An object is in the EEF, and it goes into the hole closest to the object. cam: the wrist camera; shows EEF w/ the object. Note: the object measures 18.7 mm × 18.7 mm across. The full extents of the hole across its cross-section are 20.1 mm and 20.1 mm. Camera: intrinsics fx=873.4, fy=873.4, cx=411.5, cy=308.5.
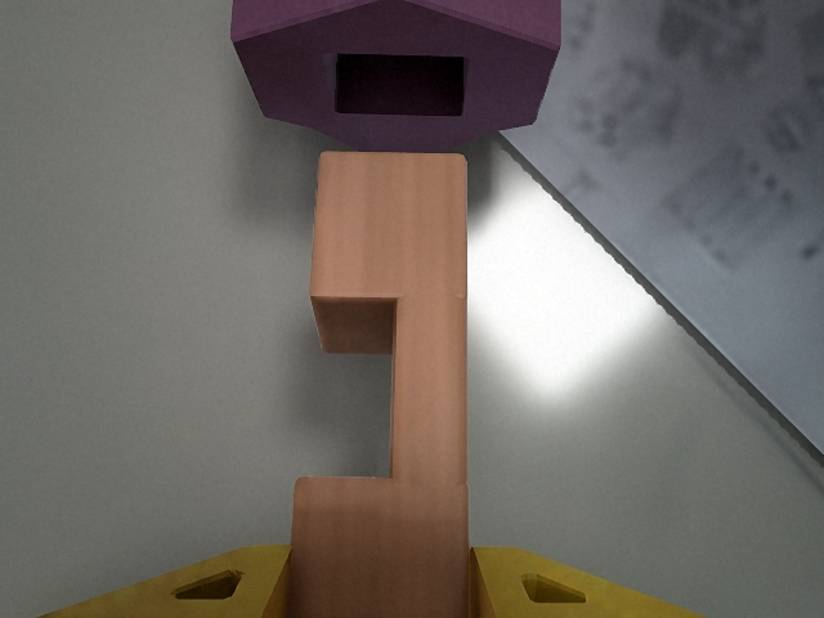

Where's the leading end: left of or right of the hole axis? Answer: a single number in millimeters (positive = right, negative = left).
0.1

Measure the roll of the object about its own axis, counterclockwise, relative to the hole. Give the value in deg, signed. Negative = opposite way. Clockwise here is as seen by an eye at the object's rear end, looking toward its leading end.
0

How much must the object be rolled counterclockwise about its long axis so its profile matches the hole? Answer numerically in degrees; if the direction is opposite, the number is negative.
0

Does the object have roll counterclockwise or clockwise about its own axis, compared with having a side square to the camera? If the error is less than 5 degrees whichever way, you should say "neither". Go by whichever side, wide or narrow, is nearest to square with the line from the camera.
neither

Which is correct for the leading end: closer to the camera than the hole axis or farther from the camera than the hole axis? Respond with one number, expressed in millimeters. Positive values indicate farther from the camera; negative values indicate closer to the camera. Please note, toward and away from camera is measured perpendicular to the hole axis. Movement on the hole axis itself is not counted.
-6.8

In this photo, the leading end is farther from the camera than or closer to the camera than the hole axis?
closer

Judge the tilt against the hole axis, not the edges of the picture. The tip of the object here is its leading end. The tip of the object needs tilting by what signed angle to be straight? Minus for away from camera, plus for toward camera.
+14°

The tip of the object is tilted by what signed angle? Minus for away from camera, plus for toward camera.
-14°

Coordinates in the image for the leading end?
(393, 189)

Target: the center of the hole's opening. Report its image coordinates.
(397, 87)

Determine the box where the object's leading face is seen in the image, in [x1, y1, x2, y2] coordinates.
[318, 147, 467, 225]

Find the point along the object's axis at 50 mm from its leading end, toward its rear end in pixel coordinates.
(381, 572)

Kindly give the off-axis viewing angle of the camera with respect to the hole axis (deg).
65 degrees

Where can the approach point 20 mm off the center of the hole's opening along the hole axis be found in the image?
(392, 218)

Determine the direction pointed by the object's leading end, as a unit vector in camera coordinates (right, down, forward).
[0.02, -0.91, 0.41]

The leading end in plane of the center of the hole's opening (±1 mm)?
no

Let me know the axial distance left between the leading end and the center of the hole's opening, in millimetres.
17.9 mm

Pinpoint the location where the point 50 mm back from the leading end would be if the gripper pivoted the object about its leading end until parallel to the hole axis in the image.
(379, 573)
